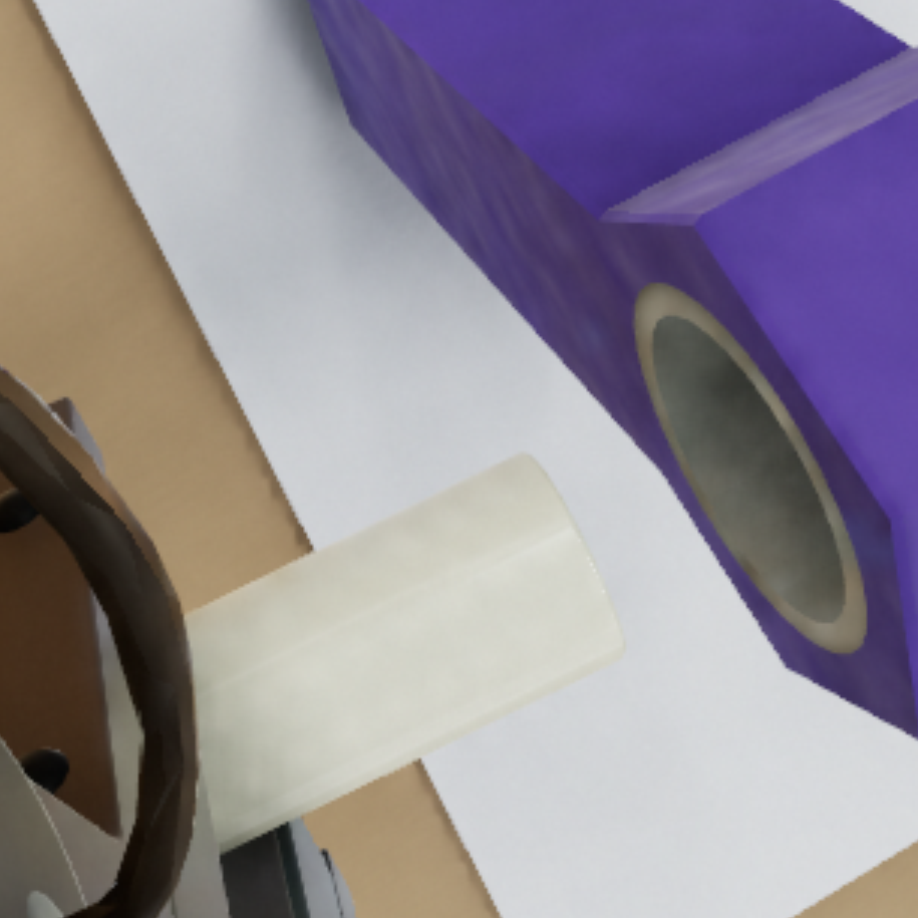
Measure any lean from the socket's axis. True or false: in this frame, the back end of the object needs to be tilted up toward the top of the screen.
False
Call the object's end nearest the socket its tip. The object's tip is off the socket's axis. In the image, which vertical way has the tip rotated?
Down
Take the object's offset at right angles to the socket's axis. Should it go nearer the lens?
Yes
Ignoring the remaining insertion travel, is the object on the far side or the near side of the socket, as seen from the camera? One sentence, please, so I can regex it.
It is on the far side.
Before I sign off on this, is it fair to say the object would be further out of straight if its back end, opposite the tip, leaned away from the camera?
Yes
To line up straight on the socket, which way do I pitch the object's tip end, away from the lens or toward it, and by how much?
Away from the lens, 4°
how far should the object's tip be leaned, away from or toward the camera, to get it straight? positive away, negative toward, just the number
+4°
